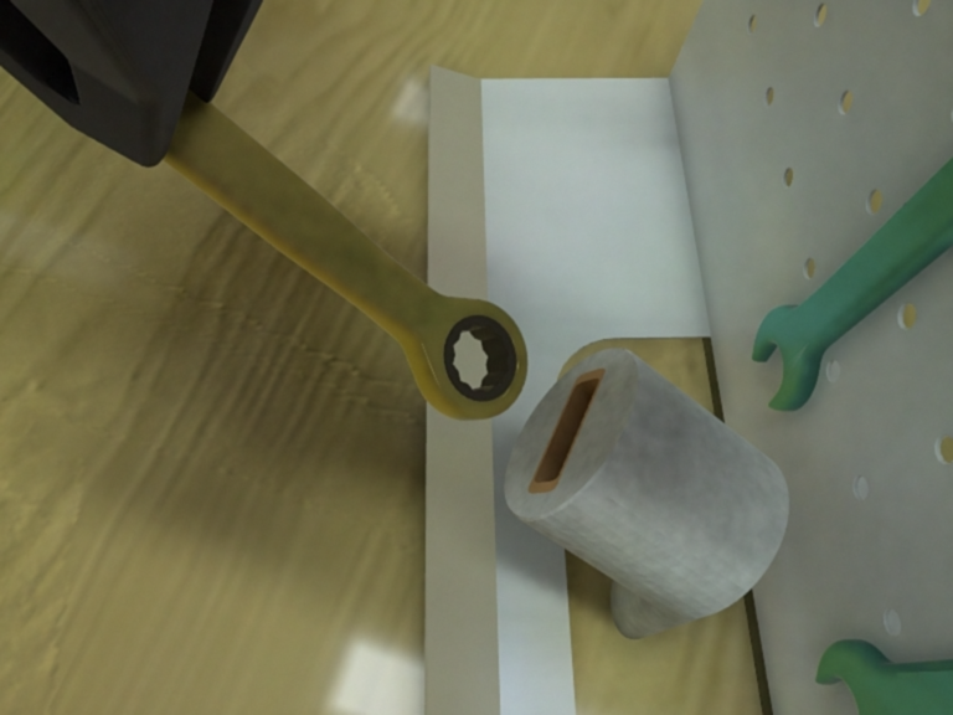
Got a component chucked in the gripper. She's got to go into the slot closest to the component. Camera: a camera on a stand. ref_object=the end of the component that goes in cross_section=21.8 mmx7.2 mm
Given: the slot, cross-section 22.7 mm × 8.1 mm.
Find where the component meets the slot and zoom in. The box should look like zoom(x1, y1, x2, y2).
zoom(140, 140, 670, 670)
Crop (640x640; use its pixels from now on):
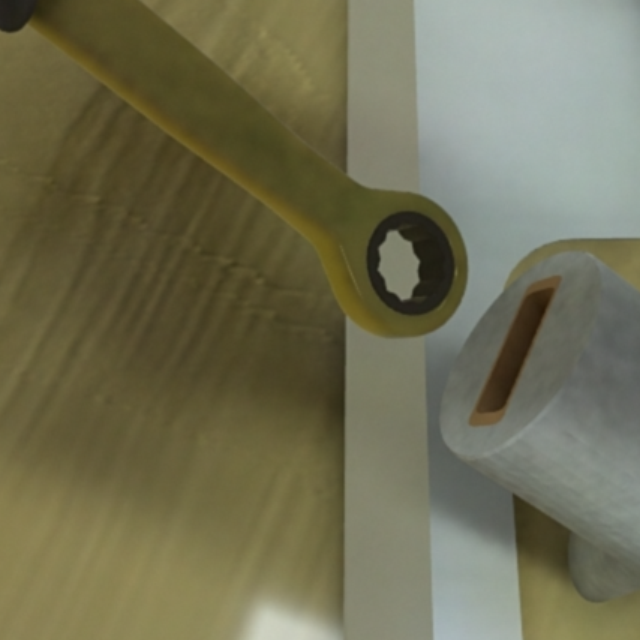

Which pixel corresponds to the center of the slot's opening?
(515, 349)

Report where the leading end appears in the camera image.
(450, 305)

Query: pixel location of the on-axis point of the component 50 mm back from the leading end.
(189, 95)

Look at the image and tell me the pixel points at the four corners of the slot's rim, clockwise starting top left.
(526, 294), (556, 285), (502, 411), (473, 414)

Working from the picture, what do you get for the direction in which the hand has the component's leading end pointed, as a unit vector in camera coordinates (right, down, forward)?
[0.71, 0.58, 0.41]

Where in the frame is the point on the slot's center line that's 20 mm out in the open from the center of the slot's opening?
(416, 279)

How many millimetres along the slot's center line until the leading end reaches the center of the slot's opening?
12.5 mm

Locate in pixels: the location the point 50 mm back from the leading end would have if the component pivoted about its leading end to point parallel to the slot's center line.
(173, 111)

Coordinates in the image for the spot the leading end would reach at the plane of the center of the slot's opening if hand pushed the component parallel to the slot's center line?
(510, 348)

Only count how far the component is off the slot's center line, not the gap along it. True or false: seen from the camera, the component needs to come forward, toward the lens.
True

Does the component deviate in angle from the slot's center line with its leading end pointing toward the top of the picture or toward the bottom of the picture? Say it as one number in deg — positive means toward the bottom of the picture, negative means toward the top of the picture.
3.4

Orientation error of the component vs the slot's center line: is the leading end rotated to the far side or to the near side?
far side

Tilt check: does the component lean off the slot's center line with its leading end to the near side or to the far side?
far side
